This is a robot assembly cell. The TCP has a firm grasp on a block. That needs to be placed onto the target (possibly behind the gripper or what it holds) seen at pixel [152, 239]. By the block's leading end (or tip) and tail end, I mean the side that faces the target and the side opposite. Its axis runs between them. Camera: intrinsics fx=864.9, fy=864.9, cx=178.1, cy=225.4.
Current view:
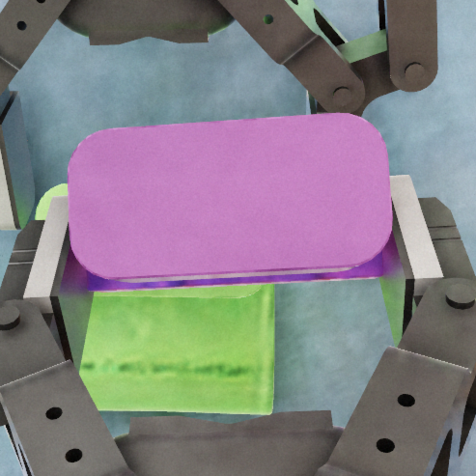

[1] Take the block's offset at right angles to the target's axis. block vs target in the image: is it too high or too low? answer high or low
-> high
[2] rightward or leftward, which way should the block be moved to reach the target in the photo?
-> leftward
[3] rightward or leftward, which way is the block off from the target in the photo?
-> rightward
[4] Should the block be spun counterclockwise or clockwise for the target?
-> Clockwise
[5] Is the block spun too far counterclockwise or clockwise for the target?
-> Counterclockwise
